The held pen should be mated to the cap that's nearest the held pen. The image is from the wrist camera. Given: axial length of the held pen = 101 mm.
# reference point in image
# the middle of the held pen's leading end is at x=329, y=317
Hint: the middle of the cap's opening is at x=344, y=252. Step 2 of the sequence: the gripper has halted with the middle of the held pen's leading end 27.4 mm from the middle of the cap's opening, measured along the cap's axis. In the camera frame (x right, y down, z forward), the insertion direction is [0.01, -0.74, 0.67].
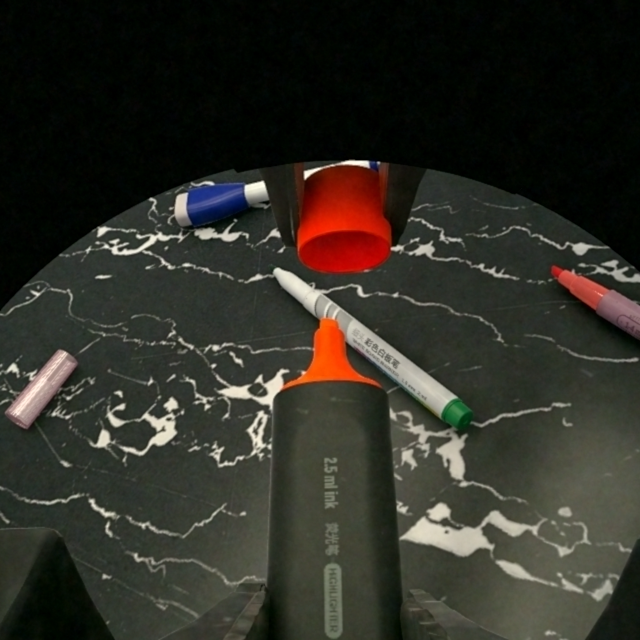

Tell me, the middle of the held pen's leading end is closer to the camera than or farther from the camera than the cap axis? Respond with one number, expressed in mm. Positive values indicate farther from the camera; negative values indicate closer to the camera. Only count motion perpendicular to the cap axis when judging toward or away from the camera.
-2
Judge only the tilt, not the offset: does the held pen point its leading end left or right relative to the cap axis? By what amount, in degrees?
1° left
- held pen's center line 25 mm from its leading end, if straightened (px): x=328, y=395
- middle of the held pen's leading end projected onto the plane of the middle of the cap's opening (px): x=329, y=246
